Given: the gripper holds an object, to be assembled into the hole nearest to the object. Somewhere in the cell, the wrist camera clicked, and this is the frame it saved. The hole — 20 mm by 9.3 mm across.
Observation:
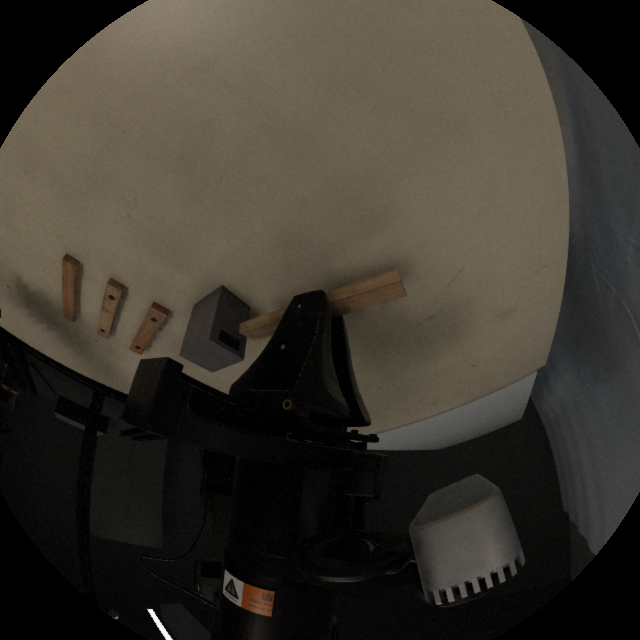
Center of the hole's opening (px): (229, 340)
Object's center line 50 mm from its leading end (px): (309, 312)
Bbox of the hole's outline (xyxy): [218, 328, 240, 351]
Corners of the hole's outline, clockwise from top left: (220, 328), (240, 341), (238, 351), (218, 339)
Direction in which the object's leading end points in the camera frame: [-0.89, 0.27, 0.36]
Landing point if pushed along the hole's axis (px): (234, 339)
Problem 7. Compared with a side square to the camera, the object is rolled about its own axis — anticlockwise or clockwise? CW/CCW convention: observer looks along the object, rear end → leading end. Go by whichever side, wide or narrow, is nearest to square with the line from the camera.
Clockwise
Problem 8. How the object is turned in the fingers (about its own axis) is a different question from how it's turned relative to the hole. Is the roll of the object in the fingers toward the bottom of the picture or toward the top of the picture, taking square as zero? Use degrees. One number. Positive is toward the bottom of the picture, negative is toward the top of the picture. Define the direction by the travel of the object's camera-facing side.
6
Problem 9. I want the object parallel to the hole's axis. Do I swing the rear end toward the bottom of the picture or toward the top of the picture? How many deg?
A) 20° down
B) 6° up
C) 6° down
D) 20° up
B
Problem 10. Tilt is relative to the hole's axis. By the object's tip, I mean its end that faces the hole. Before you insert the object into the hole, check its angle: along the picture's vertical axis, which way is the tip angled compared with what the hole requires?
Up
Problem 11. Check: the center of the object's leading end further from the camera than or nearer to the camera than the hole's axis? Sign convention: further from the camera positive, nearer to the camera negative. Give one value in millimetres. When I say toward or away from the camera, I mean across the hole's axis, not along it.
5.3
